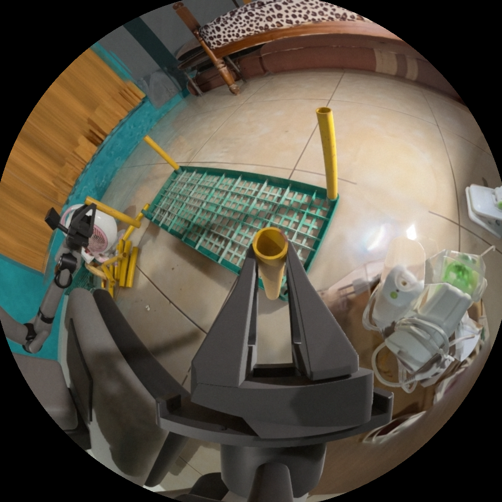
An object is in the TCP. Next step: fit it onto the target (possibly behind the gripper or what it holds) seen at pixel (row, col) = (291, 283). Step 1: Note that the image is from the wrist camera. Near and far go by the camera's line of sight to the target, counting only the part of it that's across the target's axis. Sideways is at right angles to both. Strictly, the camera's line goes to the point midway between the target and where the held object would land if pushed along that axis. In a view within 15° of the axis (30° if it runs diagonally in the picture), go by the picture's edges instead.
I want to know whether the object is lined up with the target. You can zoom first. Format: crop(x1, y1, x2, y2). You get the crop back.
crop(200, 230, 300, 330)
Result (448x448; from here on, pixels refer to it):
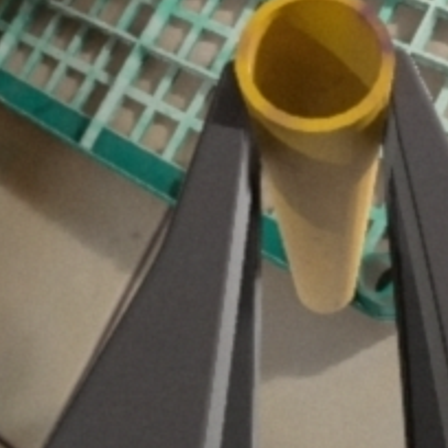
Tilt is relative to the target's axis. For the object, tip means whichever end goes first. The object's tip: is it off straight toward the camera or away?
Away, by 13°.
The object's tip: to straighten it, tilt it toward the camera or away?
Toward, by 13°.
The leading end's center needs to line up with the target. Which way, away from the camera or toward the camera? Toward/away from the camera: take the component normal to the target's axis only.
toward
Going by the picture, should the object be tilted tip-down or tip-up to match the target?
tip-up
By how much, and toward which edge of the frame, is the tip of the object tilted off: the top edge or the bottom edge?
9° toward the bottom edge
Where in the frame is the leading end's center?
(325,284)
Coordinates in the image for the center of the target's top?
(375,275)
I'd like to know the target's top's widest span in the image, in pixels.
47 px
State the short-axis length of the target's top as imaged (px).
44 px
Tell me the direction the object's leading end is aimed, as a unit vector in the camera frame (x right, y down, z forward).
[0.12, 0.38, 0.92]
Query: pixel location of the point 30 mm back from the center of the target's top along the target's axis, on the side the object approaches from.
(353,262)
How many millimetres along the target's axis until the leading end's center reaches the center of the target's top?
Unclear when looking along the axis: about 0 to 20 mm. A look from the side would help.
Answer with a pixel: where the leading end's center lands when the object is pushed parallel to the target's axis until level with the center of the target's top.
(329,286)
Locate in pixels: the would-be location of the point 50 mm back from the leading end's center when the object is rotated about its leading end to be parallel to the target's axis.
(275,262)
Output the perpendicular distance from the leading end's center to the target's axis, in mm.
16.3 mm
